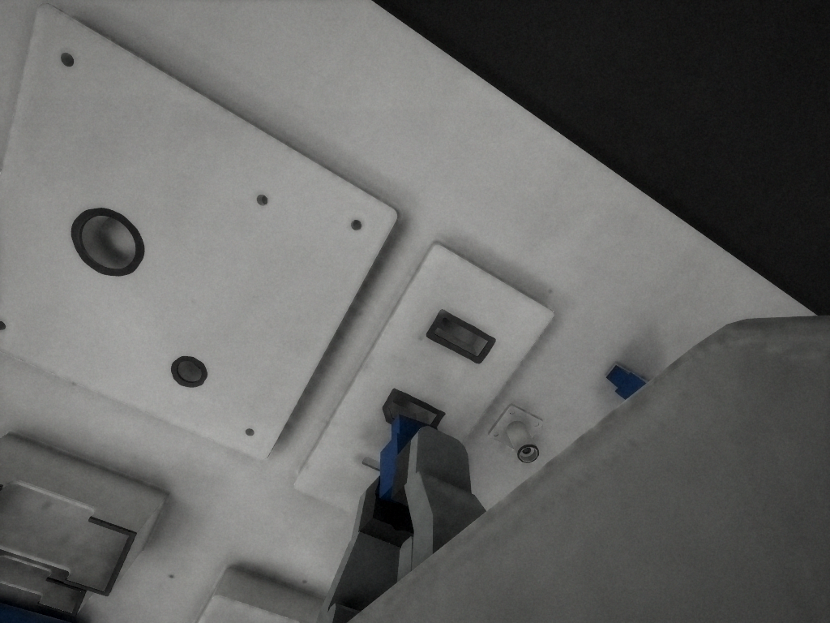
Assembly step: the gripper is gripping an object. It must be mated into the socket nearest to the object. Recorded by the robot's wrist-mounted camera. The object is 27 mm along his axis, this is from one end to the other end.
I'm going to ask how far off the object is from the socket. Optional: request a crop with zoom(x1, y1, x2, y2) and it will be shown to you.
zoom(370, 390, 470, 490)
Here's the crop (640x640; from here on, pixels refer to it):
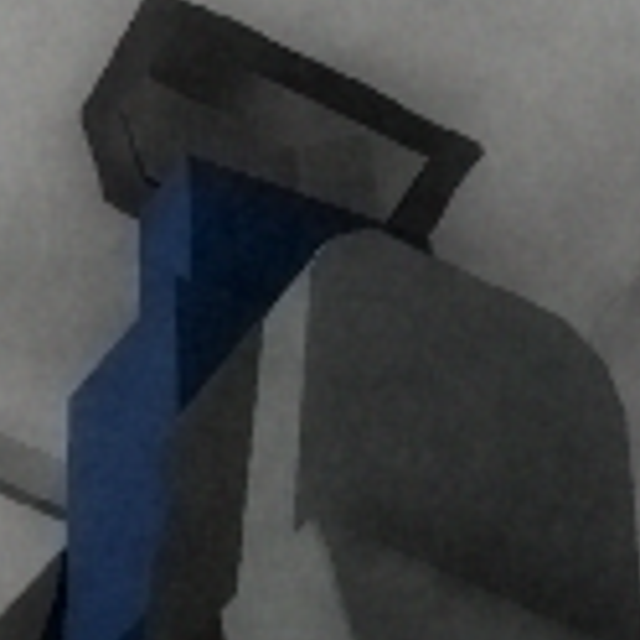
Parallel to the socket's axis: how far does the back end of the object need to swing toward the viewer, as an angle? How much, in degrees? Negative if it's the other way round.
16
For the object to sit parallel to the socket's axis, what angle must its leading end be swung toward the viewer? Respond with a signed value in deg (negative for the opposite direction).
-16
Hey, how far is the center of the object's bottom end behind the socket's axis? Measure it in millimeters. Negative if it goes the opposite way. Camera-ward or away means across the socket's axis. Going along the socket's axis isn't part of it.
2.7
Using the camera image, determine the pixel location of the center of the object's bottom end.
(277, 235)
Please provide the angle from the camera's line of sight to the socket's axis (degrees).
34°
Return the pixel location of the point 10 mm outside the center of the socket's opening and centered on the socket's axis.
(267, 262)
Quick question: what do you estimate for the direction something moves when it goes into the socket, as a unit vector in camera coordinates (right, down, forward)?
[-0.03, -0.30, 0.95]
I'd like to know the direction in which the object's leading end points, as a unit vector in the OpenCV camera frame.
[-0.06, -0.55, 0.83]
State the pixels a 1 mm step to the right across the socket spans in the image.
16.4
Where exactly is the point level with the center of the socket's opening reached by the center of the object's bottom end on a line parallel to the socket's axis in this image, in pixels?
(276, 196)
